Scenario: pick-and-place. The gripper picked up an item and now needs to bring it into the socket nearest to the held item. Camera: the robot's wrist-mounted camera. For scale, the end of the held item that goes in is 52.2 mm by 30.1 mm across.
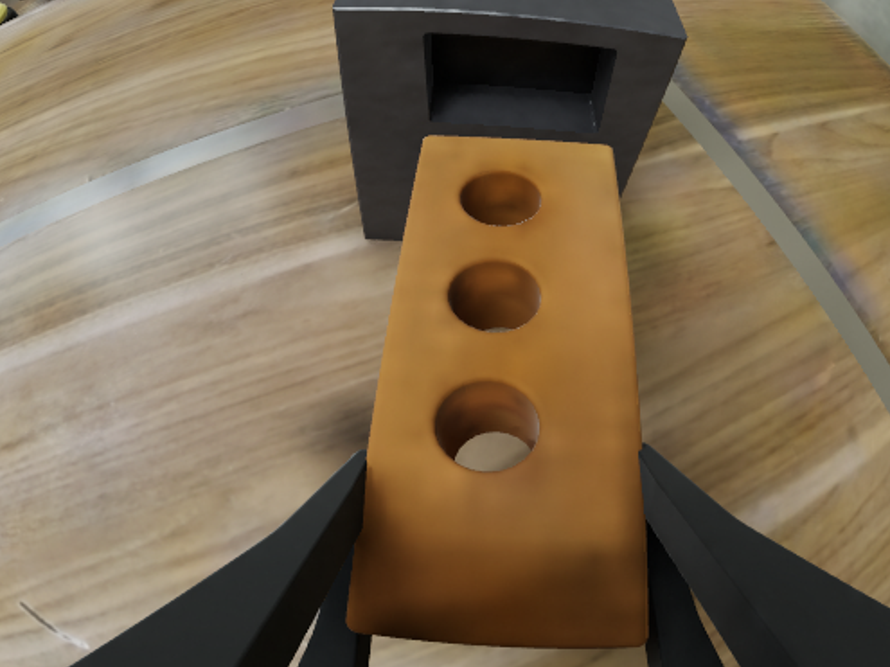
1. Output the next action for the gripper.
Swing the item's rear end 3° to the right and 5° further from the camera, pivoting on its leading end. Roll it 5° clockwise, as seen from its rear end. Move the item 9 mm nearer to the camera. Then push it straight in.
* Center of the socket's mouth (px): (518, 85)
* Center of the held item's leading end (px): (519, 177)
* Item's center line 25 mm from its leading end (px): (516, 246)
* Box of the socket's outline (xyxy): [423, 32, 624, 134]
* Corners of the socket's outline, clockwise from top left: (423, 32), (624, 50), (597, 134), (423, 121)
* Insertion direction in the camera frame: [0.00, -0.87, 0.49]
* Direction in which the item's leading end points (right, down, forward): [0.06, -0.82, 0.56]
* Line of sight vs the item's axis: 44°
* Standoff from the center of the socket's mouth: 29 mm
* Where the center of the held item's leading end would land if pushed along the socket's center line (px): (516, 107)
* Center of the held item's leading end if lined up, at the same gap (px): (521, 156)
